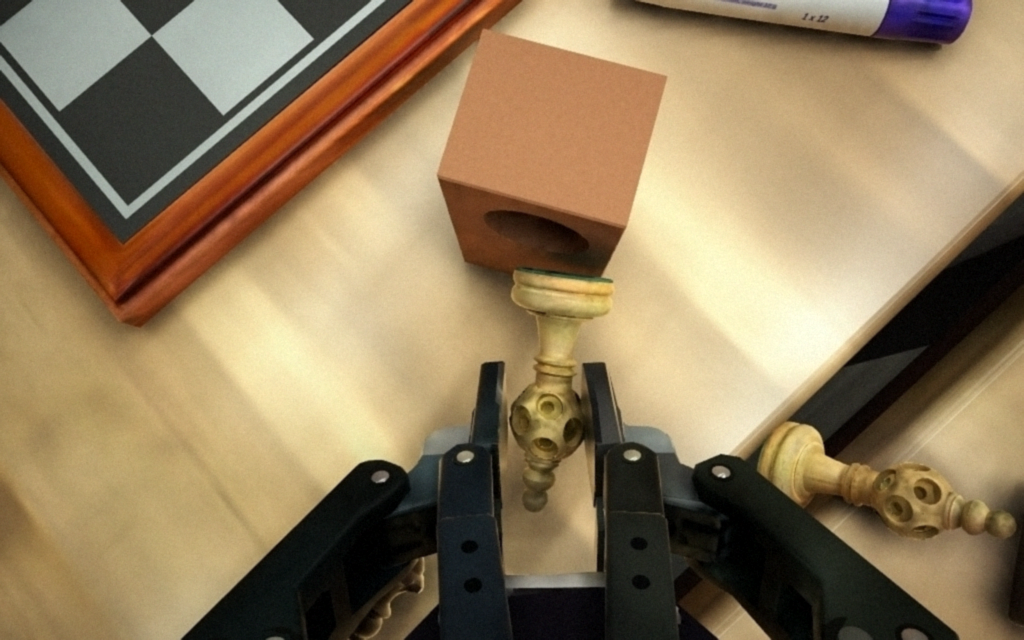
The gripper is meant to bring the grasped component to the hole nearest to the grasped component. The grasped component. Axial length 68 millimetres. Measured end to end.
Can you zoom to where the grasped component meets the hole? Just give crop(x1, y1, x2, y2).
crop(300, 70, 800, 570)
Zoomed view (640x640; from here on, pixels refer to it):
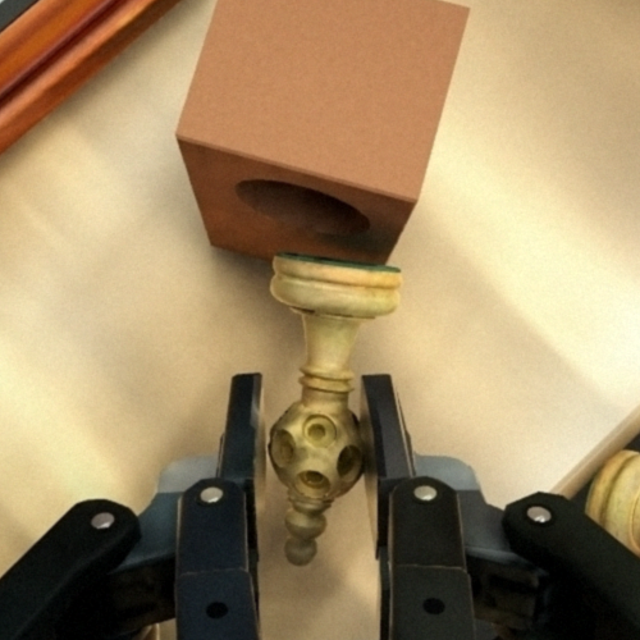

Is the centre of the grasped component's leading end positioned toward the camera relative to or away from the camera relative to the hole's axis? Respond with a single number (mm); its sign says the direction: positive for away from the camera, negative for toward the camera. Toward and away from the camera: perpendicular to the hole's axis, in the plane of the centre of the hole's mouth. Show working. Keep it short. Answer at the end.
Leading end at (338, 259), hole at (301, 208)
Gap along the axis ≈ 5.2 mm
Pushed straight in, it lands at (345, 236)
Its miss has a component of 14.9 px away from the camera
Scale that way ≈ 1.27 px/mm
Offset = 14.9 / 1.27 = 11.7 mm
Answer: 11.7

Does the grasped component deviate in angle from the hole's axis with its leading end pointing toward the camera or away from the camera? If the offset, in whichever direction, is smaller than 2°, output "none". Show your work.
If it were straight, the grasped component would be seen about 77° from end-on
It's seen about 91° from end-on
Its rear end leans 91 - 77 = 14° away from the camera, so its leading end points toward the camera
Answer: Toward

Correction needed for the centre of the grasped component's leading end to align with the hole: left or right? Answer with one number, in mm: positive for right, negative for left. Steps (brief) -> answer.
Leading end at (338, 259), hole at (301, 208)
Gap along the axis ≈ 5.2 mm
Pushed straight in, it lands at (345, 236)
Its miss has a component of 49.8 px right
Scale that way ≈ 4.79 px/mm
Offset = 49.8 / 4.79 = 10.4 mm
Answer: -10.4

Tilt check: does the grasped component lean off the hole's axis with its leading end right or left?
Left
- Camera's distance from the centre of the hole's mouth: 19.1 cm
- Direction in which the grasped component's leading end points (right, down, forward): [0.12, -0.99, -0.09]
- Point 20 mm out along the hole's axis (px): (274, 302)
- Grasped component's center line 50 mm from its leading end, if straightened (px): (274, 487)
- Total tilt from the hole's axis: 17°
